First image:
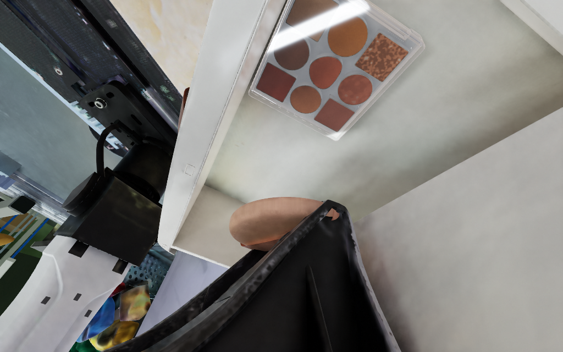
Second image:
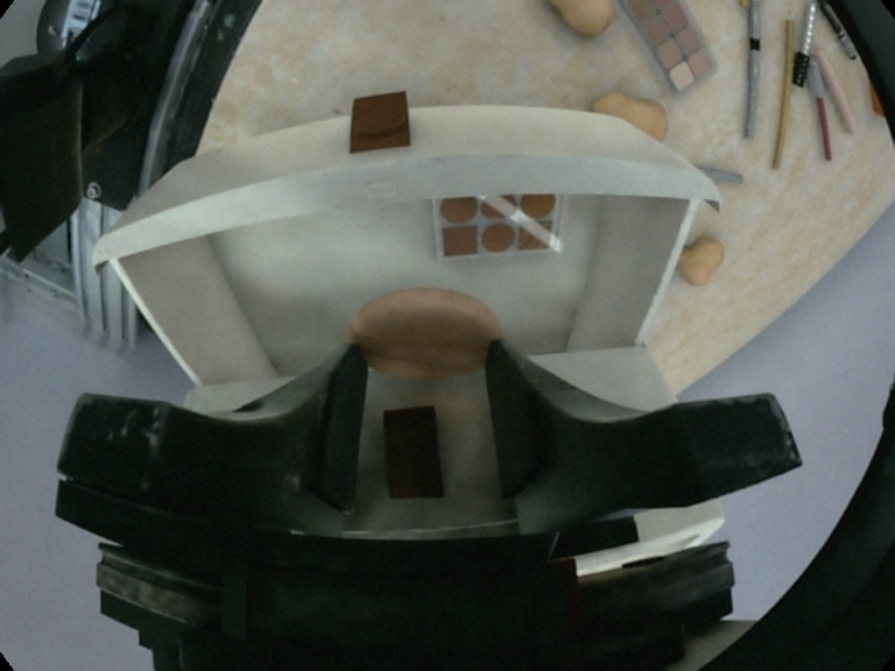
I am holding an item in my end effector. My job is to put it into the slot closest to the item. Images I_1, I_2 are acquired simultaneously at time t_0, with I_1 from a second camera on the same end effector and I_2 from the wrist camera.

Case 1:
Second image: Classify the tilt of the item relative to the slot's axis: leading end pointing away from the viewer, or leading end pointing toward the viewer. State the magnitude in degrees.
toward, 12°

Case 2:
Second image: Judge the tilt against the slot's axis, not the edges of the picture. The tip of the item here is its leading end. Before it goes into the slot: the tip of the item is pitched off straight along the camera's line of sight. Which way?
Toward the lens

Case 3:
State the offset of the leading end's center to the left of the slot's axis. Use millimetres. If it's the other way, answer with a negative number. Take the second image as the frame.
-9.9

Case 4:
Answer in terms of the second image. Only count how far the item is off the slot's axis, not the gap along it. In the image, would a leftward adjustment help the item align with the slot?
Yes

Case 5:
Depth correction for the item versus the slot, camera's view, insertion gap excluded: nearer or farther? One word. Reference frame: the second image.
nearer

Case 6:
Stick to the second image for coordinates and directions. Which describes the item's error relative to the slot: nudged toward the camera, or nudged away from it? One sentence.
It's nudged away from the camera.

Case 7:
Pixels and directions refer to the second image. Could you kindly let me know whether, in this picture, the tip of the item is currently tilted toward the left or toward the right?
The tip is tilted toward the right.

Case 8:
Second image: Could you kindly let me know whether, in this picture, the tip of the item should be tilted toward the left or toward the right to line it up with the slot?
The tip should be tilted toward the left.
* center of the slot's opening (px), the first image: (272, 206)
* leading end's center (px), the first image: (288, 220)
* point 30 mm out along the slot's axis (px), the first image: (259, 257)
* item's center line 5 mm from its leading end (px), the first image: (288, 230)
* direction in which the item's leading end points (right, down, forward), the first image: [0.02, -0.84, 0.54]
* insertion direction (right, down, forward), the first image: [0.19, -0.74, 0.65]
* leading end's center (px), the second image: (425, 330)
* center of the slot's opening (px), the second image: (398, 300)
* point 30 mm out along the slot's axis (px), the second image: (399, 360)
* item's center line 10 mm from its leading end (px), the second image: (425, 353)
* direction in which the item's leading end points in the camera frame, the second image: [-0.04, -0.86, 0.51]
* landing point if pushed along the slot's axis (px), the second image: (424, 311)
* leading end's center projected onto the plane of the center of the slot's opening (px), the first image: (292, 204)

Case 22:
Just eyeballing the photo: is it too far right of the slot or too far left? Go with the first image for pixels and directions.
It's too far right.

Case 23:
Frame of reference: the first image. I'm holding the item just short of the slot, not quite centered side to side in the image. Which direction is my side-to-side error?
Rightward.
